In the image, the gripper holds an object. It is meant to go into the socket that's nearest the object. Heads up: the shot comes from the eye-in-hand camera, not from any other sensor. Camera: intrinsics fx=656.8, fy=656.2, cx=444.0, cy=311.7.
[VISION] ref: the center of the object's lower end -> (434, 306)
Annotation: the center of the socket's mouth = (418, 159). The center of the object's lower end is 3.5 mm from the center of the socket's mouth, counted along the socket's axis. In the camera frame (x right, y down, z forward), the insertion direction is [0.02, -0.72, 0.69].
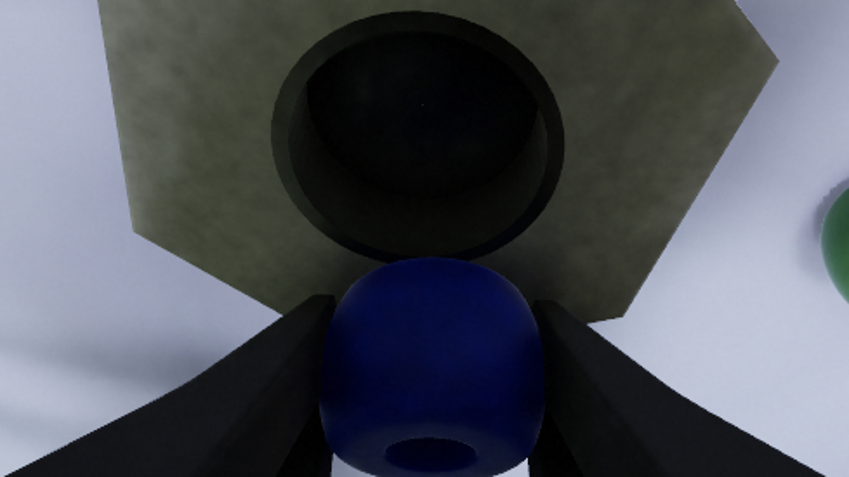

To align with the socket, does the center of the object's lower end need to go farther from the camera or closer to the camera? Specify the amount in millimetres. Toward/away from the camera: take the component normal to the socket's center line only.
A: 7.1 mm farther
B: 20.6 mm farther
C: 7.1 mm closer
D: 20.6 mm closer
D
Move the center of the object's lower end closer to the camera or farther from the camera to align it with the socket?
closer
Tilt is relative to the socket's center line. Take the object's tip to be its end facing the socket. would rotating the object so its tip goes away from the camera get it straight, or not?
yes
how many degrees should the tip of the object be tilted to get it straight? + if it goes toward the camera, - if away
-11°
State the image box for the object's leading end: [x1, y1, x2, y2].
[342, 249, 526, 350]
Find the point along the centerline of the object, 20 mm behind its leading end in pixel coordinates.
(431, 446)
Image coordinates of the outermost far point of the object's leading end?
(430, 350)
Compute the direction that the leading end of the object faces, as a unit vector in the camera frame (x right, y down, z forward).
[0.01, -0.84, 0.54]
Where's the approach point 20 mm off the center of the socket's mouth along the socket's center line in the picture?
(408, 276)
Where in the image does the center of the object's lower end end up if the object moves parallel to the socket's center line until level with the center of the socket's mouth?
(435, 288)
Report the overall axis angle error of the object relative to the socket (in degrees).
11°
